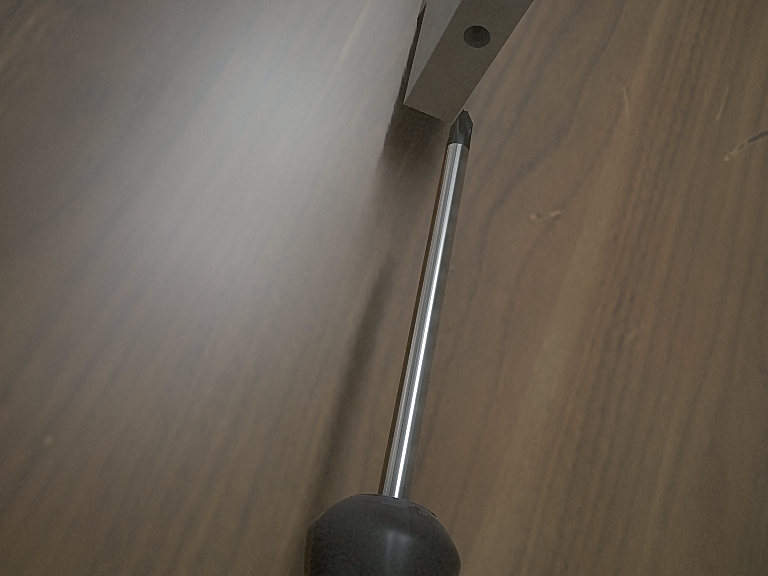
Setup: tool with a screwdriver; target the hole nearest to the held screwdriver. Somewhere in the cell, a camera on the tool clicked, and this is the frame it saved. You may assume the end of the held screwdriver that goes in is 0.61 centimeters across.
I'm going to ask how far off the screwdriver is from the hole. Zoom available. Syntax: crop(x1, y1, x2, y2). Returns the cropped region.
crop(370, 0, 610, 240)
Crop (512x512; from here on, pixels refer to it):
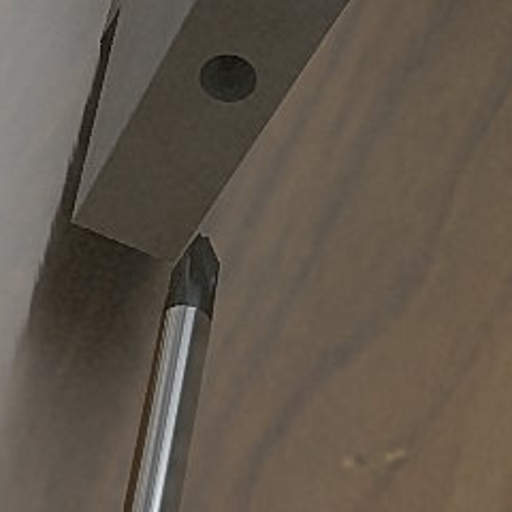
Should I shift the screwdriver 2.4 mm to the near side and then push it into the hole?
Yes. It's already straight, so go ahead.
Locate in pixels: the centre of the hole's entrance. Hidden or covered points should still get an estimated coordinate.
[228, 78]
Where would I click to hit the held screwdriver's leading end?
[201, 238]
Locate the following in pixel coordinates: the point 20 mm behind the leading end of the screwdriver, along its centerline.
[178, 362]
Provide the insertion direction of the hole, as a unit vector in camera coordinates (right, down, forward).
[0.18, -0.84, 0.50]
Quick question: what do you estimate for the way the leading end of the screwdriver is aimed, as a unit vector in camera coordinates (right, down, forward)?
[0.19, -0.84, 0.51]
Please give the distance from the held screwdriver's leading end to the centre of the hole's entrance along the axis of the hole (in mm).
26.3
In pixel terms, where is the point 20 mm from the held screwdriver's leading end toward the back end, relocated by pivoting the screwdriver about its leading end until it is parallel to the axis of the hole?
[180, 363]
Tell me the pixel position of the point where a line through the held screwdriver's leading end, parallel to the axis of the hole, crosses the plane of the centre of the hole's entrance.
[225, 93]
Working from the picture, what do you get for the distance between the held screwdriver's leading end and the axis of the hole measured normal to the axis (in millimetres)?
2.4
